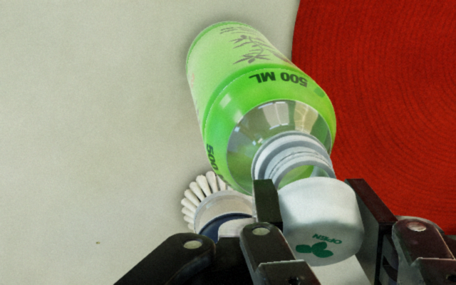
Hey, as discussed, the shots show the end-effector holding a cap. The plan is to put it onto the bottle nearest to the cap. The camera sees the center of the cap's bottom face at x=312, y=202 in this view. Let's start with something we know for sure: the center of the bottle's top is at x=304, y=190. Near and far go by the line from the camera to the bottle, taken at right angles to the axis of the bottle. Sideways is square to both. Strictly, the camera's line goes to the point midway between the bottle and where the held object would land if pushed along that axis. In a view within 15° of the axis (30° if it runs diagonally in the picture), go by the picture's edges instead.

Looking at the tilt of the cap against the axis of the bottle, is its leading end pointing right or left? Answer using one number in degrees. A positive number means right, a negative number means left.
16.9

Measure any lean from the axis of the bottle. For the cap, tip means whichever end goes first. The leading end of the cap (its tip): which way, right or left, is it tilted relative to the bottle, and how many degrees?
Right, 16.9°

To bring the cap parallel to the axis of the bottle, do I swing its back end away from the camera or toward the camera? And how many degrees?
Toward, 17.6°

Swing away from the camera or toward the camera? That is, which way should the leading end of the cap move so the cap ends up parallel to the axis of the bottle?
Away

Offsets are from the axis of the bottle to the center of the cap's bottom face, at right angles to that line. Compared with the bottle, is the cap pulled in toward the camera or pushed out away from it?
Pulled in

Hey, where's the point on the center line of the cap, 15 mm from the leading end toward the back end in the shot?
x=318, y=239

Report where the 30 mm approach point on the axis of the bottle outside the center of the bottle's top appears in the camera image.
x=332, y=237

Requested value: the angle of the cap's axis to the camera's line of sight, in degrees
54.7°

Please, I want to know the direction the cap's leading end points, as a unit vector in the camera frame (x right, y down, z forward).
[-0.02, -0.72, 0.69]

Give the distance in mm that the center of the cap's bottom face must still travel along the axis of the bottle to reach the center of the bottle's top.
11.5 mm

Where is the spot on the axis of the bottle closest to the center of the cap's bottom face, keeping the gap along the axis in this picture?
x=314, y=206

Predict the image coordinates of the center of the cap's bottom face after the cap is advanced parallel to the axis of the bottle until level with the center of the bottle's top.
x=302, y=186
